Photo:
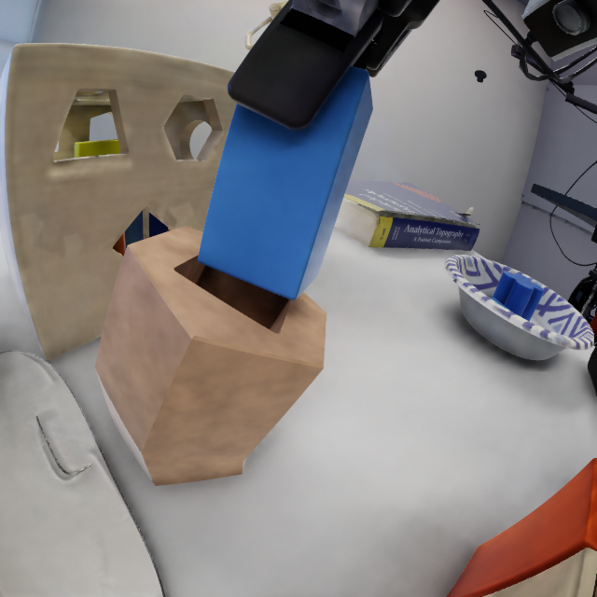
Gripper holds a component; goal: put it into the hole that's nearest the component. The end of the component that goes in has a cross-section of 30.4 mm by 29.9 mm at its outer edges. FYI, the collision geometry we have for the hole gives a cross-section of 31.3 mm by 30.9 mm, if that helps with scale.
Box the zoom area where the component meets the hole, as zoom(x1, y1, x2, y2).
zoom(40, 80, 390, 430)
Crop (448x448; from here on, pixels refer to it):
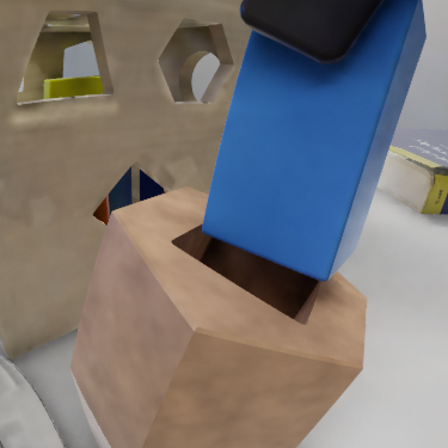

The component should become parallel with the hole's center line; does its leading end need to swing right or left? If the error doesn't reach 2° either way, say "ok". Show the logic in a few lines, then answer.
Leading end at (285, 243)
30 mm back along its center line: (322, 119)
If it were straight, that would be at (353, 133)
The difference has a component of 33.5 px left
At about 4.52 px/mm, that's 33.5 / 4.52 = 7.4 mm
Its rear end leans asin(7.4 / 30) = 14° that way, so its leading end points right
=> Left

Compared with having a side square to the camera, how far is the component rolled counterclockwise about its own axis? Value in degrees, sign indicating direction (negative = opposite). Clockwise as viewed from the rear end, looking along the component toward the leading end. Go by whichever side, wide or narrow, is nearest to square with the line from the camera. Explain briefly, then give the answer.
Across its leading end, its midline runs from (231, 222) to (343, 266)
Square to the camera, that would run from (225, 226) to (345, 260)
So it's rolled about 18° clockwise
=> -18

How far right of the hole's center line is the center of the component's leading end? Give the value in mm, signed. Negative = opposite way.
+3.6

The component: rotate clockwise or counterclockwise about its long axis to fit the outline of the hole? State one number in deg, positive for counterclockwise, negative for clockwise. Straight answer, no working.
+10

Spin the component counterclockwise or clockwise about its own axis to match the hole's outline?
Counterclockwise

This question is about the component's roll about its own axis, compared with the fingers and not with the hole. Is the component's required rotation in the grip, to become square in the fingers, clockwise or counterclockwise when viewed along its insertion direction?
Counterclockwise

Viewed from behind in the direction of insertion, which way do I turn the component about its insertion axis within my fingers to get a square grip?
Anticlockwise

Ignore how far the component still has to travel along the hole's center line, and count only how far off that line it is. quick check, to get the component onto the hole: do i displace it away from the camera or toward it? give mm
toward the camera, 6.8 mm

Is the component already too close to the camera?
No

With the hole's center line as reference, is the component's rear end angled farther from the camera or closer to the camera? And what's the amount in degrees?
Farther, 1°
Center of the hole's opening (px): (257, 259)
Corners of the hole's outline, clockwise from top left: (169, 241), (224, 211), (325, 273), (305, 327)
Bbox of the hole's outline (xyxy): [169, 211, 325, 327]
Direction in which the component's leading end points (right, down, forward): [-0.30, 0.88, 0.36]
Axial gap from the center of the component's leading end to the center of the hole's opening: 4.4 mm
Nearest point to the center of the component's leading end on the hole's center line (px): (266, 244)
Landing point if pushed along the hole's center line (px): (276, 257)
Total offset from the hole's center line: 7.6 mm
